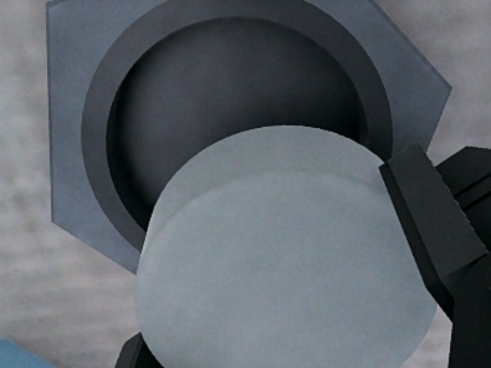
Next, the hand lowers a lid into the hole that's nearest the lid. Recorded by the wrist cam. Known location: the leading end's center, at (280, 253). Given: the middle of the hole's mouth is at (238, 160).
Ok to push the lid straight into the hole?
No. Move the lid 7 mm to the left and 11 mm toward the viewer. Then slide it straight in.
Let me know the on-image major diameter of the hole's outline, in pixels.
263 px
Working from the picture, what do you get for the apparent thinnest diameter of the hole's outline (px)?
250 px
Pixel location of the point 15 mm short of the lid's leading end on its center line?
(285, 301)
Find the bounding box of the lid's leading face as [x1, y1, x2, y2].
[148, 123, 413, 349]
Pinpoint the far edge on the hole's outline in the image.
(246, 268)
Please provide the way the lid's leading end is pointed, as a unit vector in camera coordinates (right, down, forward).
[-0.02, -0.62, 0.79]
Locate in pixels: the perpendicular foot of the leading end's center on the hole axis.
(238, 201)
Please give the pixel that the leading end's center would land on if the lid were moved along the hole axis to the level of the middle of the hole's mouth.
(275, 208)
